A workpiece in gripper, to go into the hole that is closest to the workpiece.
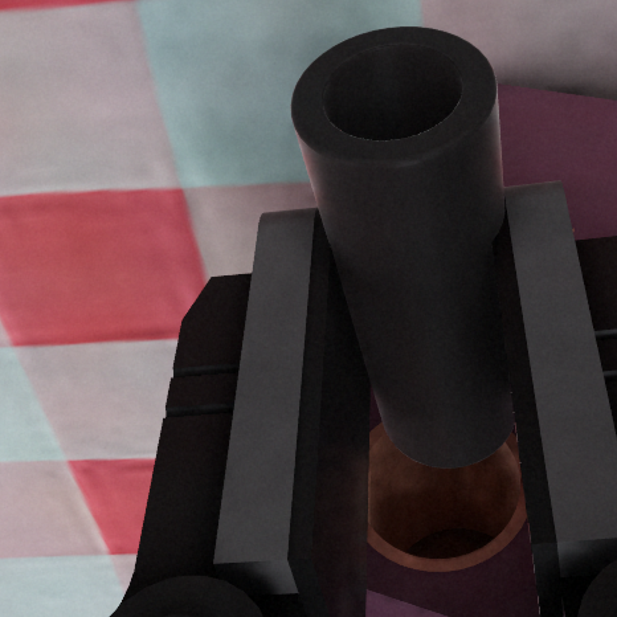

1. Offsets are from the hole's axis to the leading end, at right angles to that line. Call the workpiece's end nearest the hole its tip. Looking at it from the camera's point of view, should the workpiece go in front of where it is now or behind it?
front

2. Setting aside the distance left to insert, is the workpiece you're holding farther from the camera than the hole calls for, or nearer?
Farther

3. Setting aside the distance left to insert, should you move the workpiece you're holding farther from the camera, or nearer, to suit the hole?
Nearer

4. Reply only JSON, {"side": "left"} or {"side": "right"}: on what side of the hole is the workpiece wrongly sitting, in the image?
{"side": "right"}
